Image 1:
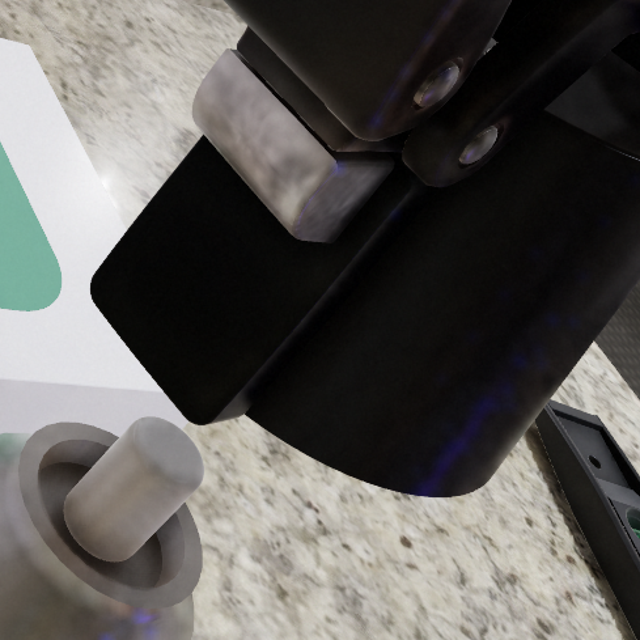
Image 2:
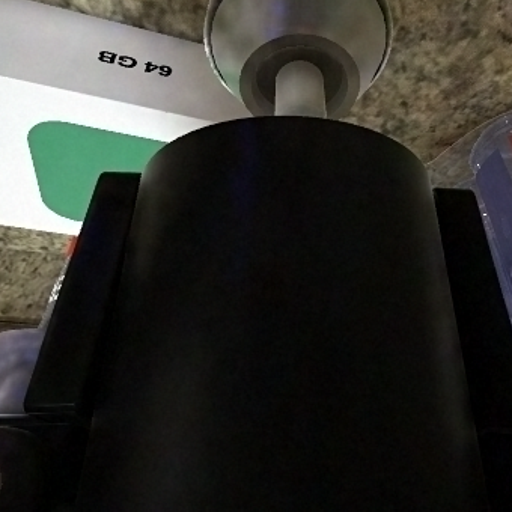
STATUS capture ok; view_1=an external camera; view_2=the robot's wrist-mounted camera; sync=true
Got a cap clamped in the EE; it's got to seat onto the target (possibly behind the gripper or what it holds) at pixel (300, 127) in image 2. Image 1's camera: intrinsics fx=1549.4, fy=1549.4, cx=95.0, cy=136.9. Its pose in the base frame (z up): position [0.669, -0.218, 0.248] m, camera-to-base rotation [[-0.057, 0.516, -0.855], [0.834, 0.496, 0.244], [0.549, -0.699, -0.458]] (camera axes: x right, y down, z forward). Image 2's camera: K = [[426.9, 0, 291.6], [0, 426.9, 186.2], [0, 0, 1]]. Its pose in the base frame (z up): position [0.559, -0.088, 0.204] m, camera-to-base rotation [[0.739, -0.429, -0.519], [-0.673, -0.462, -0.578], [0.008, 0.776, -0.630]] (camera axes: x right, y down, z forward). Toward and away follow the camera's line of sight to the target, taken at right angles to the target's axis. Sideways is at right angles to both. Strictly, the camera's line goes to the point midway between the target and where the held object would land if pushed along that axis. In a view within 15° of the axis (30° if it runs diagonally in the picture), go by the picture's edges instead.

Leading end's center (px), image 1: (316, 348)
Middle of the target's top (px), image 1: (171, 448)
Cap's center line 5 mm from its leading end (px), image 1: (337, 318)
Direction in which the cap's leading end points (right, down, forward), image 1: [-0.45, 0.81, 0.38]
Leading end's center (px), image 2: (286, 202)
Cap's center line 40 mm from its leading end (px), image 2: (284, 459)
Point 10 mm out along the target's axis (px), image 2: (301, 159)
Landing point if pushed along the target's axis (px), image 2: (286, 114)
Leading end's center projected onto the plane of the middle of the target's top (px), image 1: (203, 466)
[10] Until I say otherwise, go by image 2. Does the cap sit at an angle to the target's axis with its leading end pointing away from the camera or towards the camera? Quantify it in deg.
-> Towards, 10 deg
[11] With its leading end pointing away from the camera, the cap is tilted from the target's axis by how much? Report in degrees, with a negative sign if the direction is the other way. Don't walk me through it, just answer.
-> -10
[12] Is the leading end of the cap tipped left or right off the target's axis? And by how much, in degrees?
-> Right, 1 deg
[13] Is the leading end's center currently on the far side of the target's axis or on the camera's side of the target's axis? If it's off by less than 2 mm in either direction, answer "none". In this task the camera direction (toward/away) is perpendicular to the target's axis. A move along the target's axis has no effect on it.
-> Camera's side
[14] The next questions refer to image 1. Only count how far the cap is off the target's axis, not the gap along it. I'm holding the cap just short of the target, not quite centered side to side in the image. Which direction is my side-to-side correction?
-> Leftward.
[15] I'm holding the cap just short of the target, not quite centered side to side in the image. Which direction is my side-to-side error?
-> Rightward.
